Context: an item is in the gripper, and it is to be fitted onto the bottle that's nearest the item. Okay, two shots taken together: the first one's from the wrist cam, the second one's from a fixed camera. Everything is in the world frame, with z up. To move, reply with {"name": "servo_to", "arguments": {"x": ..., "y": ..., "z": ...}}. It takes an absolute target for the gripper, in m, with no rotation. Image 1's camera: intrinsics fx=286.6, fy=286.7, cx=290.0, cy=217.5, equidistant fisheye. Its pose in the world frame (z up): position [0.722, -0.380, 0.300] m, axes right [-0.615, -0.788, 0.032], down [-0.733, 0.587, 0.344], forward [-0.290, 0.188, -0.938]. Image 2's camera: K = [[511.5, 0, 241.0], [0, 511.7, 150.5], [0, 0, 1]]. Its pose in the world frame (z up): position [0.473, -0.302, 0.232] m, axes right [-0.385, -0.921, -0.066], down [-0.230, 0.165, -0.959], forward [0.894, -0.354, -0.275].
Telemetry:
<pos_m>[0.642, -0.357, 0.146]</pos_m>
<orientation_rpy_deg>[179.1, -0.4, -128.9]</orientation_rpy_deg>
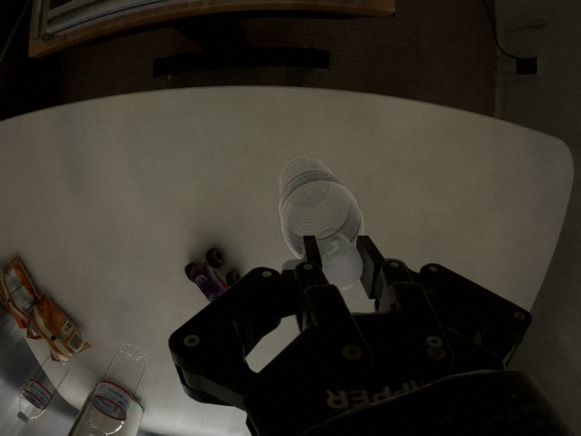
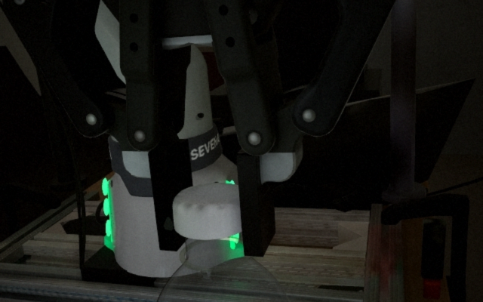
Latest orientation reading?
[179.1, -0.4, -128.9]
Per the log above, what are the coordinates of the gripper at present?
[0.642, -0.357, 0.146]
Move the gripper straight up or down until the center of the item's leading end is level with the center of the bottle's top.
{"name": "servo_to", "arguments": {"x": 0.642, "y": -0.357, "z": 0.144}}
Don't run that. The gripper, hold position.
{"name": "servo_to", "arguments": {"x": 0.642, "y": -0.357, "z": 0.146}}
